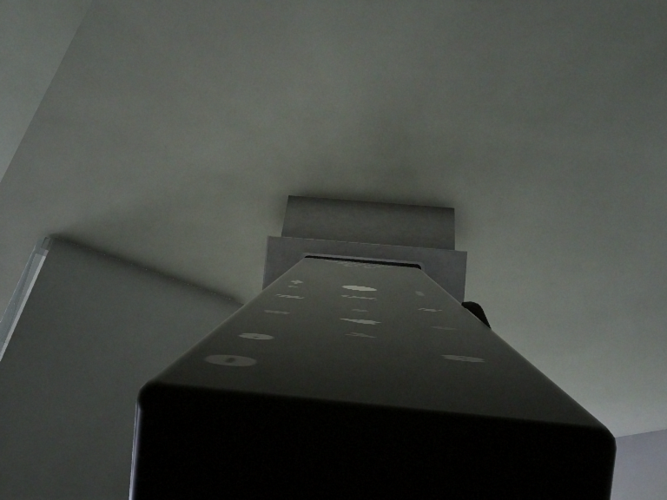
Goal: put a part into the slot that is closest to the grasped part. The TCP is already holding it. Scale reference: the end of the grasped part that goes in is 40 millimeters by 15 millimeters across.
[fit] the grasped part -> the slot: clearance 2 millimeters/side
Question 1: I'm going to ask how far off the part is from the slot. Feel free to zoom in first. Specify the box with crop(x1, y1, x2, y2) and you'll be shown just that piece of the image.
crop(210, 110, 520, 420)
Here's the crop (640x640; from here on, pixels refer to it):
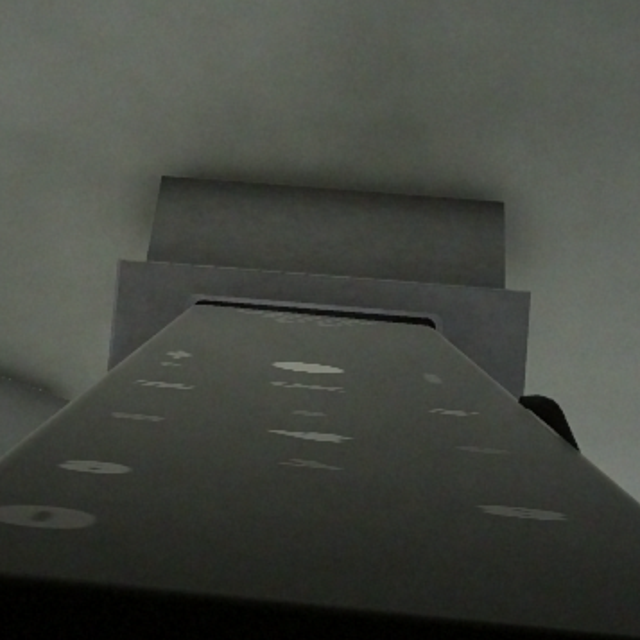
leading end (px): (308, 360)
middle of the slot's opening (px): (309, 359)
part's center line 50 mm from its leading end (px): (309, 407)
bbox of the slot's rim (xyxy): [175, 293, 443, 426]
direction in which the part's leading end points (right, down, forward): [0.04, -0.06, 1.00]
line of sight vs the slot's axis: 1.6°
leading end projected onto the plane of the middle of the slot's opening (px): (308, 361)
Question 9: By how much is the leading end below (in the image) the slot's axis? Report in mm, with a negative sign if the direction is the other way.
0.3
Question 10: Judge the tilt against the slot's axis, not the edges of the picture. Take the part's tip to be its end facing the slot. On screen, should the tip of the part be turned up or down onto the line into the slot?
down
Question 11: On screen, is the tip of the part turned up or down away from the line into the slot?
up
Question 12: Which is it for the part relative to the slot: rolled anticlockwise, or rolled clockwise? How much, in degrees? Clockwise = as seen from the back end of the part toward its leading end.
clockwise, 0.7°
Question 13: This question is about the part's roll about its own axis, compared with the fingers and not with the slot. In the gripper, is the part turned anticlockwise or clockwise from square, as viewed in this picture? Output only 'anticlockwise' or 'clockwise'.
clockwise
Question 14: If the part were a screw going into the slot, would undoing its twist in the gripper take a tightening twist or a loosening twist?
It would take a loosening twist of 5.5 degrees.
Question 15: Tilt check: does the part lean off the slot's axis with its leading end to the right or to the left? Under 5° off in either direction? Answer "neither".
neither
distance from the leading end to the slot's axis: 0.3 mm
